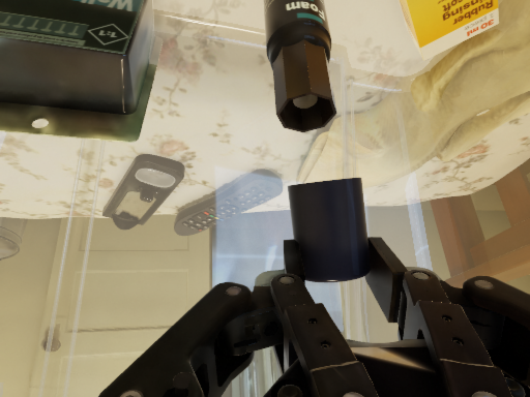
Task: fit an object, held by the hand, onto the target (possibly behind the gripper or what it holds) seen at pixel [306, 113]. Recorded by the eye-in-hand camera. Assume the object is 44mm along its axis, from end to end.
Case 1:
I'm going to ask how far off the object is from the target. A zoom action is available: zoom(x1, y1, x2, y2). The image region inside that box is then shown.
zoom(210, 50, 460, 300)
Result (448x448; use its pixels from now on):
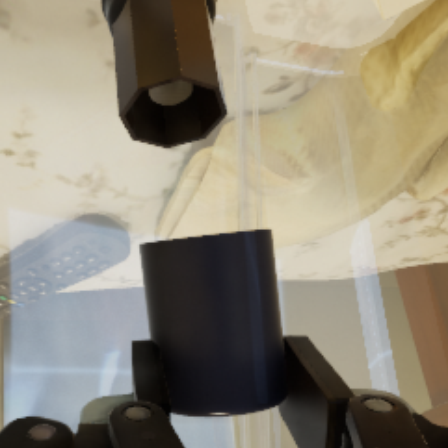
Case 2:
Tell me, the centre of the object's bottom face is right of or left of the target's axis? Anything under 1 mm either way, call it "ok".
Right
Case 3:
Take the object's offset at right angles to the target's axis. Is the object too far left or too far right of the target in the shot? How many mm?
Right, 3.7 mm
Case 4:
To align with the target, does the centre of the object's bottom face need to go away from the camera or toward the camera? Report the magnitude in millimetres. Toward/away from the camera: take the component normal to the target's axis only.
Toward, 14.1 mm
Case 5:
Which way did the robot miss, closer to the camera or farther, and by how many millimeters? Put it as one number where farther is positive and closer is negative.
+14.1 mm
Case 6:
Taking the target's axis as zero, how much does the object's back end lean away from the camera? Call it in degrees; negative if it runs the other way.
27
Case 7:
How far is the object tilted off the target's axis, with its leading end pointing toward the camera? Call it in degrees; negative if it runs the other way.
27
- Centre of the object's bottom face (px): [204, 236]
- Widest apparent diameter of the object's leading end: 134 px
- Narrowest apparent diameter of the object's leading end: 3 px
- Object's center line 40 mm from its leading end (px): [220, 387]
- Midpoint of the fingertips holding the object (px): [216, 373]
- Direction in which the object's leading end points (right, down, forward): [-0.11, -0.99, -0.01]
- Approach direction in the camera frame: [-0.05, -0.89, 0.45]
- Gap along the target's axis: 30.2 mm
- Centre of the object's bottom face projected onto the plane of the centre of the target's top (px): [191, 144]
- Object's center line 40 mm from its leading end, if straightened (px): [224, 385]
